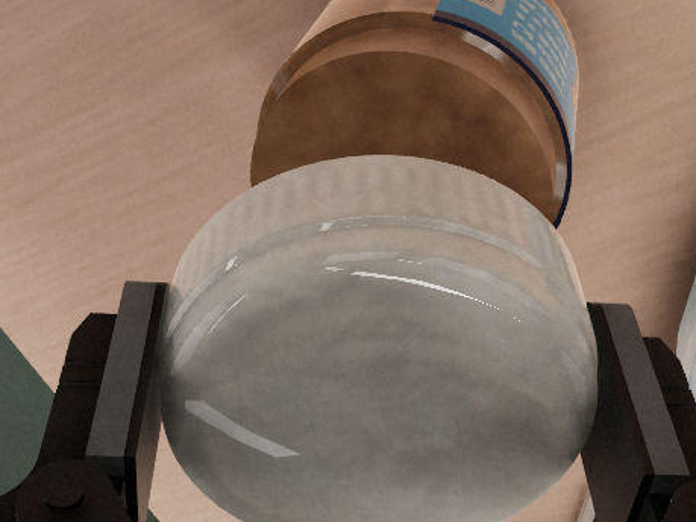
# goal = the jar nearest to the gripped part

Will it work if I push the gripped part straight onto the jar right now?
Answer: No. Tilt the gripped part's tail end 16 deg left and 5 deg toward the camera, pivoting on its leading end. Shift the gripped part 4 mm left and 2 mm toward the camera. Then push it straight on.
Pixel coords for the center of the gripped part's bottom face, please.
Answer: (375, 318)
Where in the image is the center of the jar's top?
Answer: (397, 194)
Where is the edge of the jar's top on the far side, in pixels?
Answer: (355, 312)
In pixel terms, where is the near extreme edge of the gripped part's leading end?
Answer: (440, 159)
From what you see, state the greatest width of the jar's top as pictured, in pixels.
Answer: 307
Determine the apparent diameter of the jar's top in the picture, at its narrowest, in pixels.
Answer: 264
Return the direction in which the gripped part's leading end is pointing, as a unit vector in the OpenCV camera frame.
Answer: [-0.03, -0.58, 0.82]
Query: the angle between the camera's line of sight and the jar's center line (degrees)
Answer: 31
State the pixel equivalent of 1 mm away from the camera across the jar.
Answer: 4.3
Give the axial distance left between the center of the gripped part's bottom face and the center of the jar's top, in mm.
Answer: 38
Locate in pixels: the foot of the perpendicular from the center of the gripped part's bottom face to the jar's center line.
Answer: (357, 299)
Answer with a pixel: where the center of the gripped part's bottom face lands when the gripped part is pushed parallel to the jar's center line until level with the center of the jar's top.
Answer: (412, 211)
